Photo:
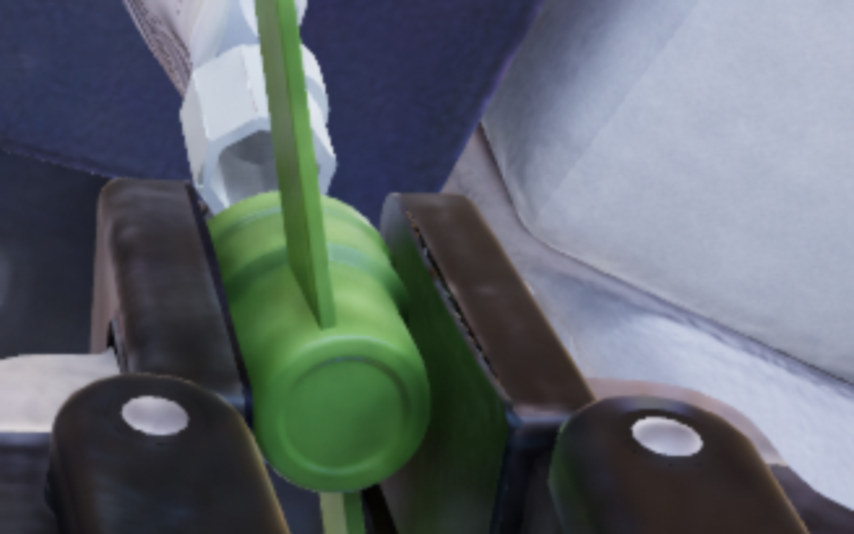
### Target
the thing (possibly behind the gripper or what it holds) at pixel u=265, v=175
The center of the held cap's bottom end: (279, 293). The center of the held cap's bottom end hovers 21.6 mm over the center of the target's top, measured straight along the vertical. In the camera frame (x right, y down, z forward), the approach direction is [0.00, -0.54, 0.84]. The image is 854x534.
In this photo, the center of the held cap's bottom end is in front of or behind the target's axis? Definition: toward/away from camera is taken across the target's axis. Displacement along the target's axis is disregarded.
in front
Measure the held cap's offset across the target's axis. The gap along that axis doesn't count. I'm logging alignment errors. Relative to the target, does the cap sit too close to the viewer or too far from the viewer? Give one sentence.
It sits too close to the viewer.
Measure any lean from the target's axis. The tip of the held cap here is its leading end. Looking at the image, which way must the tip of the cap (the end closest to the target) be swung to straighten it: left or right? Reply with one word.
right
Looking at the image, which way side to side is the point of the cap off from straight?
Left
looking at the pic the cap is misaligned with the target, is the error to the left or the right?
to the left
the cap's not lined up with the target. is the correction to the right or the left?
to the right
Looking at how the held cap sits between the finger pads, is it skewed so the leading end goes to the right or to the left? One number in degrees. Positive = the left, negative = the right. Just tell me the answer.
5
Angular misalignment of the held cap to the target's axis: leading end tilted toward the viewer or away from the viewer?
away
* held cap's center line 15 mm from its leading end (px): (328, 384)
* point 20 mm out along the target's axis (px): (299, 316)
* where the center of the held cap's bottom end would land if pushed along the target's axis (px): (243, 141)
